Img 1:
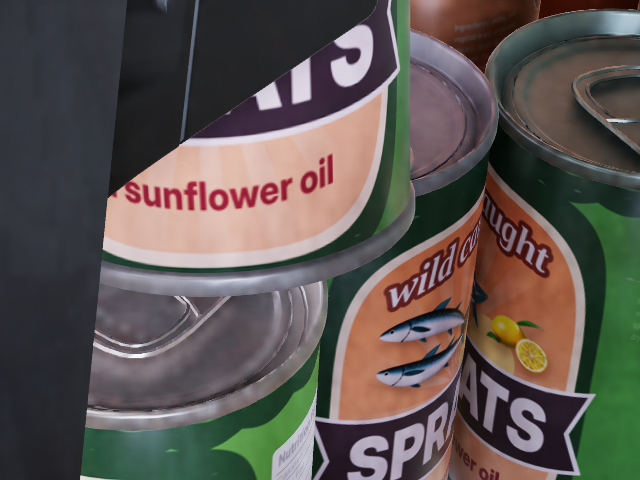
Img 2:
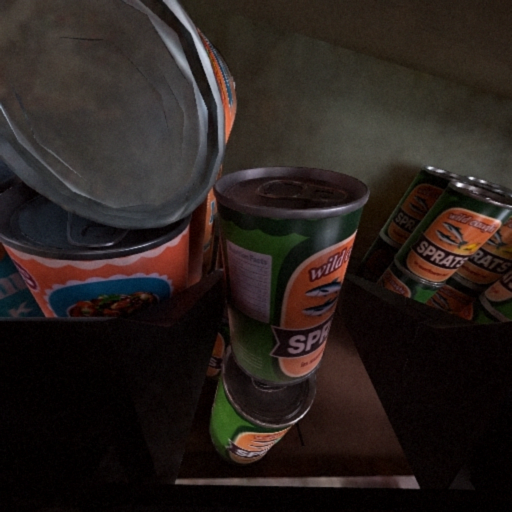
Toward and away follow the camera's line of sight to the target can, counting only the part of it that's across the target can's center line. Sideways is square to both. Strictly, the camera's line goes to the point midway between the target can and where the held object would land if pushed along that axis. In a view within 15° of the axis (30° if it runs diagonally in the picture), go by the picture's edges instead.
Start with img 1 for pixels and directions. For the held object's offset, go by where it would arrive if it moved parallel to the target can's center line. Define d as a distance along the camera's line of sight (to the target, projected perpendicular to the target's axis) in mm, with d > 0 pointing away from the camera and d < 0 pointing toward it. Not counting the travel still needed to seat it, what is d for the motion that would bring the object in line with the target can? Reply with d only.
-5.3
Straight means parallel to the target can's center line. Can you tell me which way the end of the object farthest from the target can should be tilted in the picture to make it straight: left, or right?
Right
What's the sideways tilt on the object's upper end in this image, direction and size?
Left, 3°
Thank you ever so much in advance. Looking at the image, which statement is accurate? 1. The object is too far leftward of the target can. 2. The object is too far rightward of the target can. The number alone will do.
2
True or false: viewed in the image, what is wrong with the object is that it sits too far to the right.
True
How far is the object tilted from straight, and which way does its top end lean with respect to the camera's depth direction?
12 degrees, top end away from the camera
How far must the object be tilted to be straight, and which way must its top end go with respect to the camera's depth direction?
12 degrees, top end toward the camera
